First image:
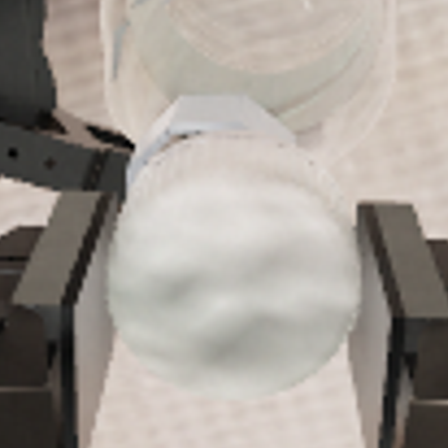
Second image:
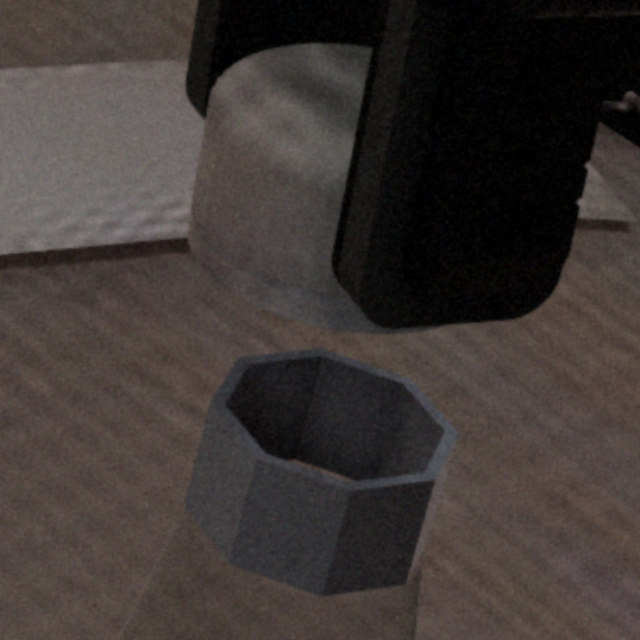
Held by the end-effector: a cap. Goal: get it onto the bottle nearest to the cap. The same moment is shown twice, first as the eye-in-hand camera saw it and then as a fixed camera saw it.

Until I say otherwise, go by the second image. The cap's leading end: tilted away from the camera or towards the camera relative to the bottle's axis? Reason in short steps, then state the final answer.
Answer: If it were straight, the cap would be seen about 60° from end-on
It's seen about 62° from end-on
Its rear end leans 62 - 60 = 2° away from the camera, so its leading end points towards the camera
Answer: Towards
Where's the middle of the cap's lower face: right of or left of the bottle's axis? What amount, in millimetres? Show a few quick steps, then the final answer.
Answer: Leading end at (339, 256), bottle at (335, 417)
Gap along the axis ≈ 16.8 mm
Pushed straight on, it lands at (303, 391)
Its miss has a component of 37.2 px left
Scale that way ≈ 9.71 px/mm
Offset = 37.2 / 9.71 = 3.8 mm
Answer: Left, 3.8 mm
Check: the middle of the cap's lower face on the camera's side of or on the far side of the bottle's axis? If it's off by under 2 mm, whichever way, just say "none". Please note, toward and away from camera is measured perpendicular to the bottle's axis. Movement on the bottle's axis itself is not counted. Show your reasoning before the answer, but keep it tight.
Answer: The second image: leading end at (339, 256), bottle at (335, 417)
The first image: leading end at (235, 240), bottle at (210, 200)
Let g be the gap along the axis, d the offset away from the second image's camera, and s the offset to the right in the second image
s ≈ -3.8 mm
In the second image it looks 16.0 mm out along the axis: 0.85 g + 0.53 d = 16.0
In the first image it looks 4.5 mm across the axis (right is positive): 0.94 d - 0.35 s = 4.5
Solving: g = 16.7 mm, d = 3.4 mm
Answer: Far side
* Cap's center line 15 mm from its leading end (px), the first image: (233, 287)
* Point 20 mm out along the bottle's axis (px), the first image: (196, 258)
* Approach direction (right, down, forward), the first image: [0.06, -0.30, 0.95]
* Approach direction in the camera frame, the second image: [-0.24, 0.82, 0.53]
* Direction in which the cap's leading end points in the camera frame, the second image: [-0.18, 0.85, 0.50]
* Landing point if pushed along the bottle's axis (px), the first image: (243, 193)
